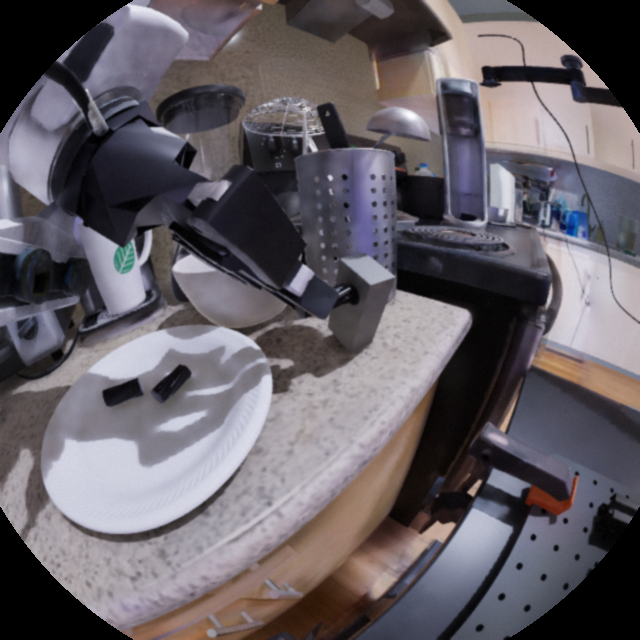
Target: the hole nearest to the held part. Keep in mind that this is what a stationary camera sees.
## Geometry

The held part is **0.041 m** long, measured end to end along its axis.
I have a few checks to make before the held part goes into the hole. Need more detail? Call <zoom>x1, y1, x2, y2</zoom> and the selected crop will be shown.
<zoom>270, 240, 370, 340</zoom>
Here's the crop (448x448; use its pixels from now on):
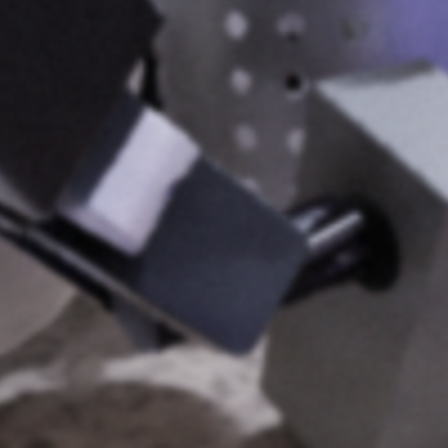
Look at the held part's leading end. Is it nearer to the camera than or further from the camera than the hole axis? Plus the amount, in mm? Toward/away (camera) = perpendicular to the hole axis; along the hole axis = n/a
nearer, 0.6 mm
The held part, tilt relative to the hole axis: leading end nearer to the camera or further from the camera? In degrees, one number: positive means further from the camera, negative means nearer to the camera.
0
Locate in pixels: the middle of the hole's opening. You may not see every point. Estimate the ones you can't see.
(364,243)
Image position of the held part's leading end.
(343,237)
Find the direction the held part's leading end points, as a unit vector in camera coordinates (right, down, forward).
[0.84, -0.32, 0.44]
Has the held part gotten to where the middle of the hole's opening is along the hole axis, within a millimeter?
no
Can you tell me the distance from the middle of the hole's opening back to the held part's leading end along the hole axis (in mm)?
4.3 mm
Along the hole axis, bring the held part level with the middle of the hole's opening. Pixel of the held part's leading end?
(362,230)
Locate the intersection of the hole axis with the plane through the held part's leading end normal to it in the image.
(345,249)
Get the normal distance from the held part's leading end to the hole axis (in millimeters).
2.2 mm
